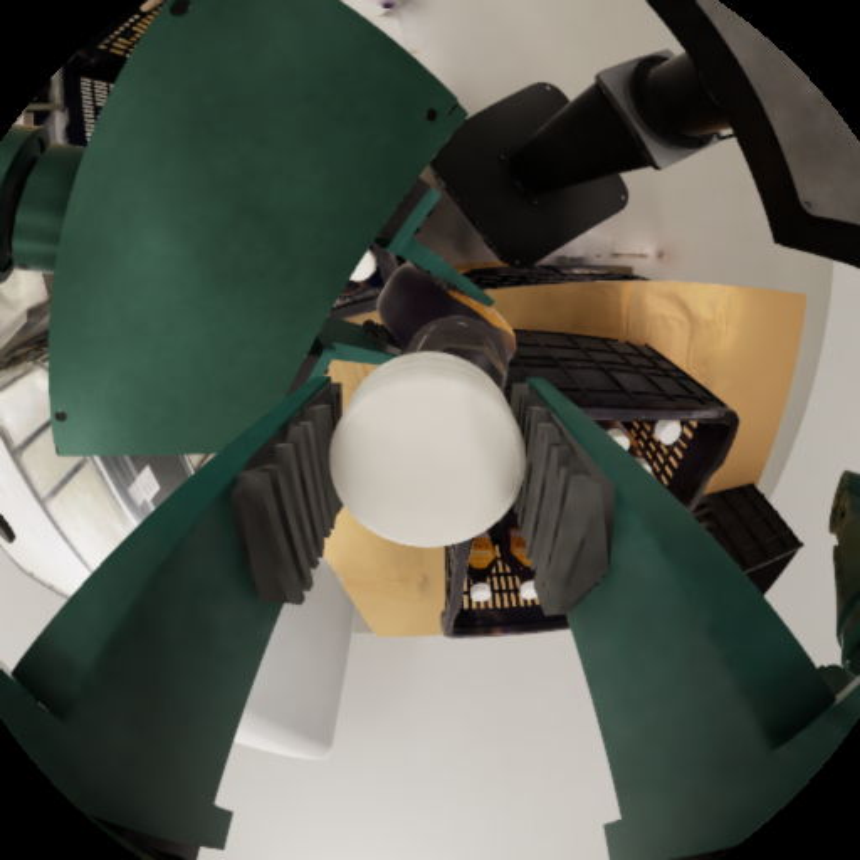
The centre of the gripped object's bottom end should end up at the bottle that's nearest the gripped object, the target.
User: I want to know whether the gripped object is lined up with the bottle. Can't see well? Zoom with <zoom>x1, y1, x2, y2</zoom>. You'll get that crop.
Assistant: <zoom>270, 140, 620, 490</zoom>
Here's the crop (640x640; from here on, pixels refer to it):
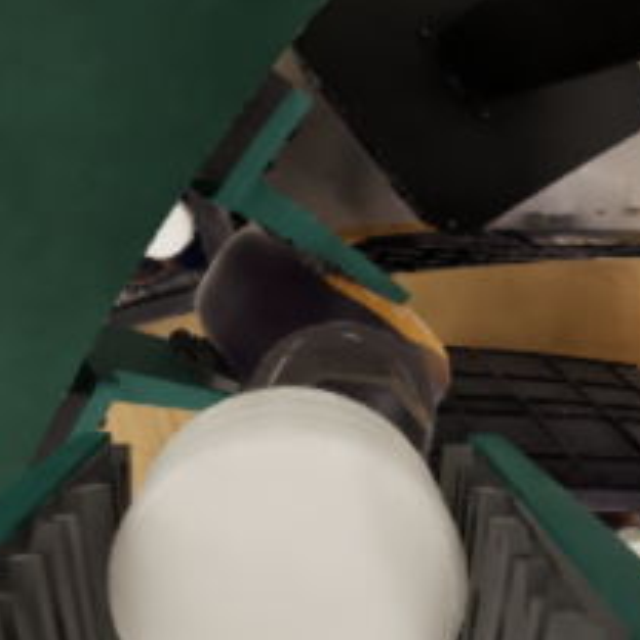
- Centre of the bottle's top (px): (347, 453)
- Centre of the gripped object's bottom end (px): (289, 533)
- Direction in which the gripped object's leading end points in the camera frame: [0.00, -0.40, 0.92]
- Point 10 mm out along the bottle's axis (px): (351, 478)
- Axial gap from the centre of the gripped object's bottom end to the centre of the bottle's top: 36 mm
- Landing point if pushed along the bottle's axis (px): (292, 424)
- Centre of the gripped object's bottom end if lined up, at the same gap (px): (365, 569)

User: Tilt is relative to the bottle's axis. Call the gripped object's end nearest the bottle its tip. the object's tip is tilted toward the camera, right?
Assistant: no

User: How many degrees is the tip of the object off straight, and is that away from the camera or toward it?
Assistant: 7.2°, away from the camera

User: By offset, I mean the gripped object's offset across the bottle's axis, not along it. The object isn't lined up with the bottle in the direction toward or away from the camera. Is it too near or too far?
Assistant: Too near
